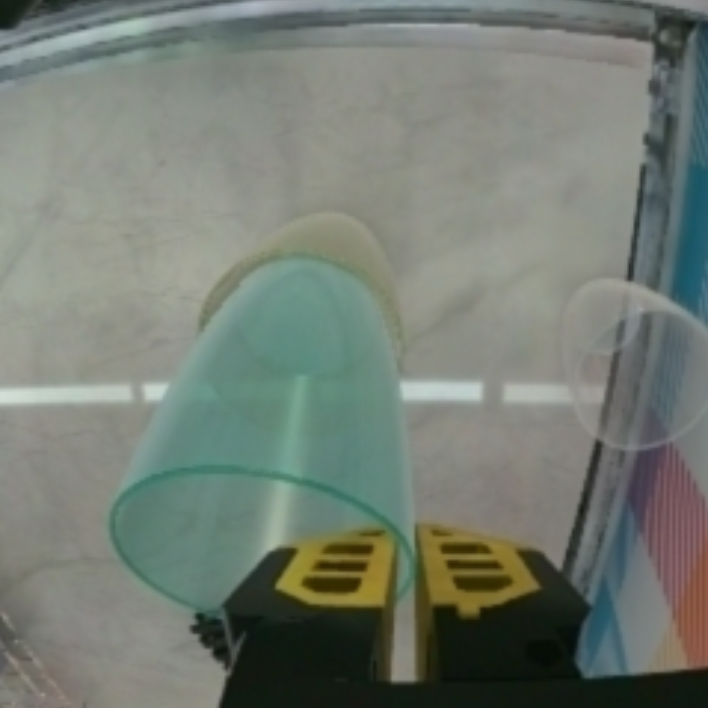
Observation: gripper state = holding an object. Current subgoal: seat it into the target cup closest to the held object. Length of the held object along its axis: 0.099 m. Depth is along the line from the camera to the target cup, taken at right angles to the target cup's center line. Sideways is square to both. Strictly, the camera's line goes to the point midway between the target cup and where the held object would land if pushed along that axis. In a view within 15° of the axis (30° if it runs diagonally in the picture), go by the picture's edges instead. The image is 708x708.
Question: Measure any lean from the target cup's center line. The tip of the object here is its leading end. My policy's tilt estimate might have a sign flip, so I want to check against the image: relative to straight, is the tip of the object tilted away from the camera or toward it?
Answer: The tip is tilted toward the camera.
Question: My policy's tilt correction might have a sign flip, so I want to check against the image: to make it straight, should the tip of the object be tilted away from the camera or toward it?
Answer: The tip should be tilted away from the camera.
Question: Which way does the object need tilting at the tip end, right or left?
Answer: Right
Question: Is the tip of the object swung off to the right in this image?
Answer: No.
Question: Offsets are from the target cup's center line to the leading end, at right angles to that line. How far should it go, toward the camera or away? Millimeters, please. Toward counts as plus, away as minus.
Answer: -18 mm
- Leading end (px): (306, 317)
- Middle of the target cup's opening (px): (298, 350)
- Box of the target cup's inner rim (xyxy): [201, 254, 398, 435]
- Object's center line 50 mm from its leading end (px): (285, 422)
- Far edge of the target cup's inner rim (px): (270, 429)
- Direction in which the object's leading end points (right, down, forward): [0.06, -0.76, 0.65]
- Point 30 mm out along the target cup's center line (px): (284, 388)
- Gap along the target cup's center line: 9 mm
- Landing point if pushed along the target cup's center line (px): (310, 308)
